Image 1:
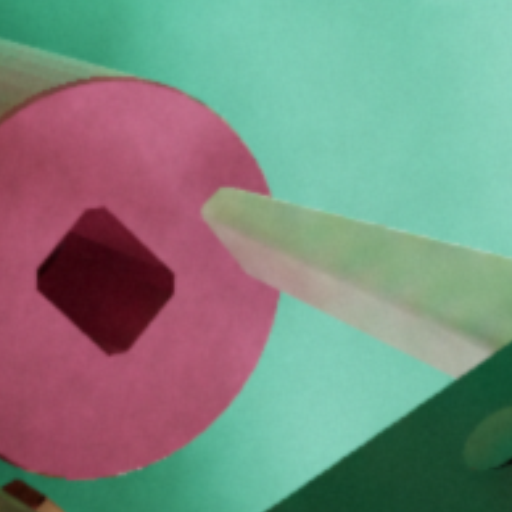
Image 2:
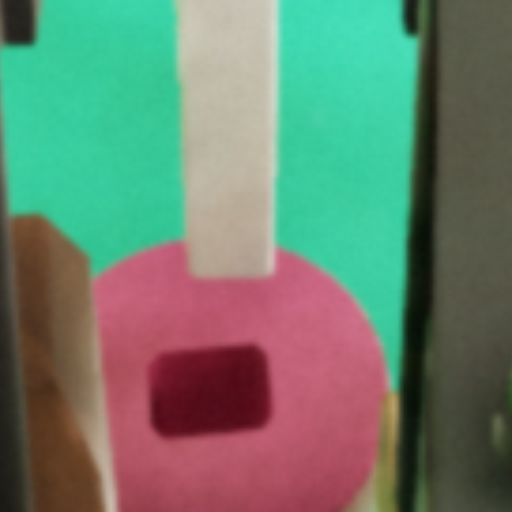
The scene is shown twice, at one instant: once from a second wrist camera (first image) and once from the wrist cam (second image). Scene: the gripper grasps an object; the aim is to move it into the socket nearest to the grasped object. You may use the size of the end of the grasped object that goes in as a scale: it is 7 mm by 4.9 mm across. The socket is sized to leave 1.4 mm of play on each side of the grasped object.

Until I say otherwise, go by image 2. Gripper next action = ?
Twist the object 6° counterclockwise, as seen from its rear end. Move the object 1.9 mm left and 8.2 mm towards the camera. Then push it straight in.
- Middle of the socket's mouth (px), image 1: (106, 281)
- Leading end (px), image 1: (234, 229)
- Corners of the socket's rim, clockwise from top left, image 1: (95, 197), (183, 282), (117, 364), (27, 281)
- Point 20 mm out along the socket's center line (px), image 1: (240, 340)
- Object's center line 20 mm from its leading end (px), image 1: (384, 283)
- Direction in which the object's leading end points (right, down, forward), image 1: [-0.43, -0.16, 0.89]
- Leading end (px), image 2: (230, 265)
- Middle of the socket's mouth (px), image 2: (210, 390)
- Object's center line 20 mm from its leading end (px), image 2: (229, 130)
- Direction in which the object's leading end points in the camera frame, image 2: [-0.08, 0.66, 0.75]
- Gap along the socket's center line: 5.7 mm
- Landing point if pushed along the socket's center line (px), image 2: (231, 300)
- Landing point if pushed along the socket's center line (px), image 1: (196, 215)
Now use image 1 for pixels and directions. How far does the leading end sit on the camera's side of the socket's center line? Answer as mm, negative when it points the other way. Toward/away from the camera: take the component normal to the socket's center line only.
-4.9
